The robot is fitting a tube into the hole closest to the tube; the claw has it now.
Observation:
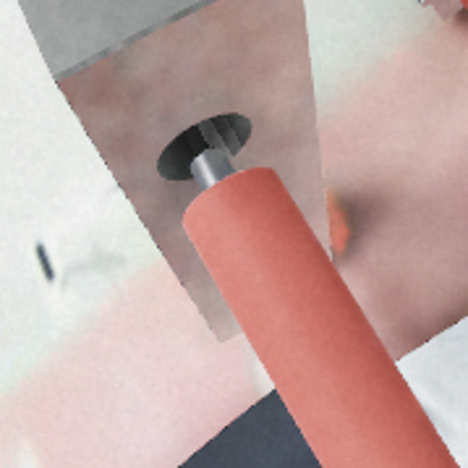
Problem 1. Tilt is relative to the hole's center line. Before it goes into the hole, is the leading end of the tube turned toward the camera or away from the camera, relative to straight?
toward
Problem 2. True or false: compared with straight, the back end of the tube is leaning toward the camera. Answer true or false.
false
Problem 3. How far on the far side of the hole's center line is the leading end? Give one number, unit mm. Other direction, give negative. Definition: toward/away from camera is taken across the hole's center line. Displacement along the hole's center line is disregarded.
-4
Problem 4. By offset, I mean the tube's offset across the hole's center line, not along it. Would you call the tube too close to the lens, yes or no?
Yes
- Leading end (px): (204, 156)
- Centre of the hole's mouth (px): (205, 148)
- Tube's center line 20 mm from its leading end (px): (277, 279)
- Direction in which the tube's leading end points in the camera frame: [-0.49, -0.79, 0.37]
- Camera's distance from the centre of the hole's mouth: 12.5 cm
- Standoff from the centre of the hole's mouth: 3 mm
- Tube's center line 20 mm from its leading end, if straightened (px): (273, 277)
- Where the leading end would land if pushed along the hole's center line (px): (193, 137)
